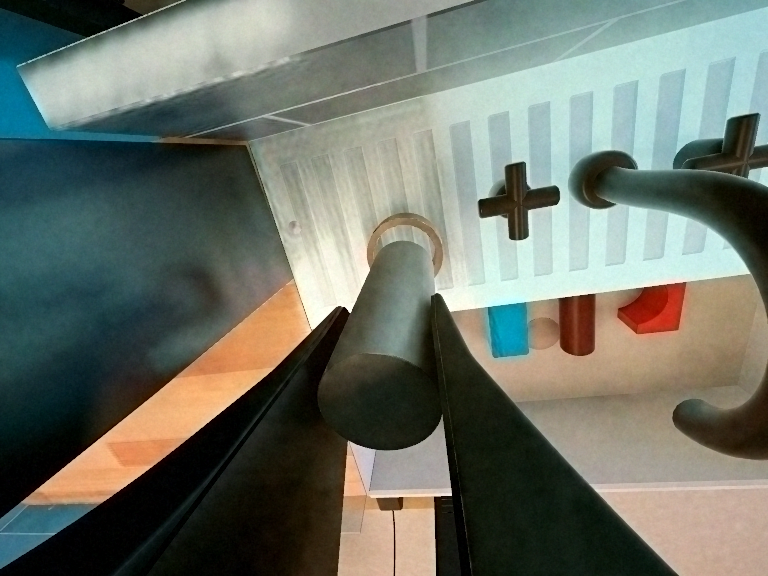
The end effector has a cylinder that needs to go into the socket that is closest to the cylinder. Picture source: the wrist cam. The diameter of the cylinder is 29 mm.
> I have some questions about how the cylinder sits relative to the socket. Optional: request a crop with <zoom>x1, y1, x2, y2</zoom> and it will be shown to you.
<zoom>260, 140, 560, 440</zoom>
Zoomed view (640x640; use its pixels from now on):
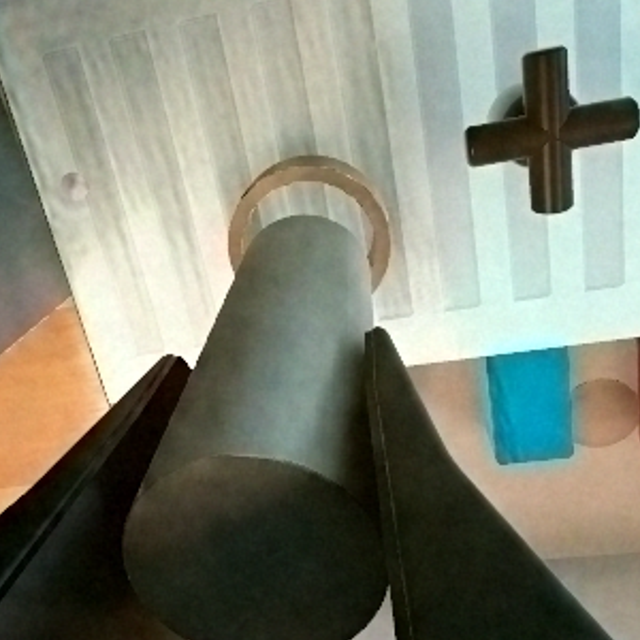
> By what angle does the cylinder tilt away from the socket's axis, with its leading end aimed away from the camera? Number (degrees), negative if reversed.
-1
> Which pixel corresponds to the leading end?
x=305, y=276
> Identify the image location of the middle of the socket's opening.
x=308, y=248
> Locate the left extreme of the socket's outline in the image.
x=242, y=236
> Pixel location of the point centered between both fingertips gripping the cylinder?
x=269, y=356
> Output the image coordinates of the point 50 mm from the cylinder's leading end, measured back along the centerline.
x=285, y=387
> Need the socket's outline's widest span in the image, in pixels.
132 px
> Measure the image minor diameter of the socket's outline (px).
126 px
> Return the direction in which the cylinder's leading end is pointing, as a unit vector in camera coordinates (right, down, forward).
[0.12, -0.40, 0.91]
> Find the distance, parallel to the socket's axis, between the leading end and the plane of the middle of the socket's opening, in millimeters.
16.7 mm
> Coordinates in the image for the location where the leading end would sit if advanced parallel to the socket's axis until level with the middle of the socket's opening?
x=309, y=253
